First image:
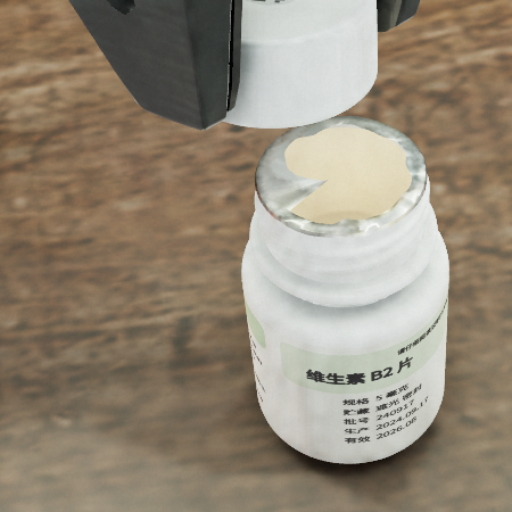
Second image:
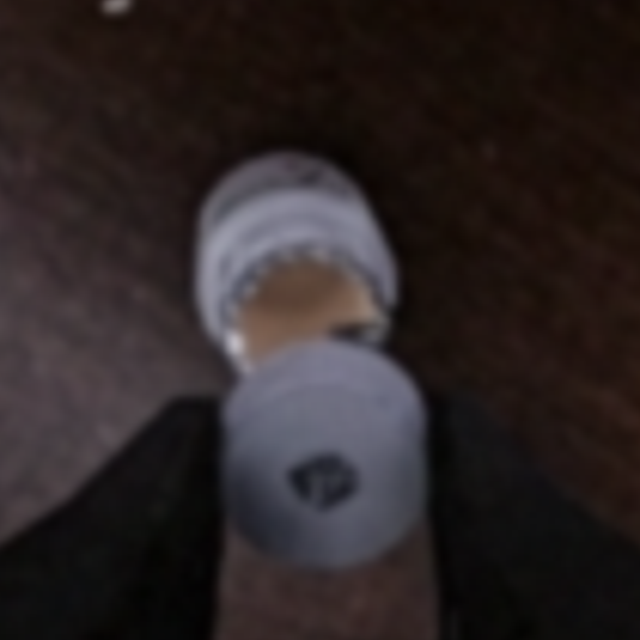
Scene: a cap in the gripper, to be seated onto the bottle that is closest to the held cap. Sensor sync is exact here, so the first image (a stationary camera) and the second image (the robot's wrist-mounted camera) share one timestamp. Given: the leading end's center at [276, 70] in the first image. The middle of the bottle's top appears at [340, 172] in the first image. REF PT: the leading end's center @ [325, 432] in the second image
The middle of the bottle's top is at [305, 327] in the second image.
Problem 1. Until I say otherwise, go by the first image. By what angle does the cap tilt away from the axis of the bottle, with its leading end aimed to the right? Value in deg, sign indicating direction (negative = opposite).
-1.6
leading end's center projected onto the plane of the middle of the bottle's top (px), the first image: [282, 140]
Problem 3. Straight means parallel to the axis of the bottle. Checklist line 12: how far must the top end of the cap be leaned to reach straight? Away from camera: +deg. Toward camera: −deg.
-6.8°
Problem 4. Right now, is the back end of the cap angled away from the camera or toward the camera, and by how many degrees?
Away from the camera, 6.8 degrees
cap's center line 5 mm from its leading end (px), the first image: [274, 36]
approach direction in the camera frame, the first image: [0.04, 0.64, 0.77]
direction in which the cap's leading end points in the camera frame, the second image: [0.00, -0.40, 0.92]
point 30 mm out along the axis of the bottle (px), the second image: [326, 417]
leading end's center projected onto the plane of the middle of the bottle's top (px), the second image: [317, 396]
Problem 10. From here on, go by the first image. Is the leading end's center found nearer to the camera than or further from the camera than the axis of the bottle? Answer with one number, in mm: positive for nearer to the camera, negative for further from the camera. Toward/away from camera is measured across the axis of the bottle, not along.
-6.7
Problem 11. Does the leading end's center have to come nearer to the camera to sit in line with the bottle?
yes
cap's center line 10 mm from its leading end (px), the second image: [324, 473]
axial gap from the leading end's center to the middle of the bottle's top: 12.0 mm
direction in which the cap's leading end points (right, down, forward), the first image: [0.01, 0.72, 0.69]
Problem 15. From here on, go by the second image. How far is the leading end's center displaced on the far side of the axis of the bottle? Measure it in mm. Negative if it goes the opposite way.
10.0
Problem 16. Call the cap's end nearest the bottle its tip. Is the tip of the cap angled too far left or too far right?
Too far right
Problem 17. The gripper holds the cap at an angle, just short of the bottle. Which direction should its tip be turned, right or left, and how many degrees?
Left, 6.3 degrees
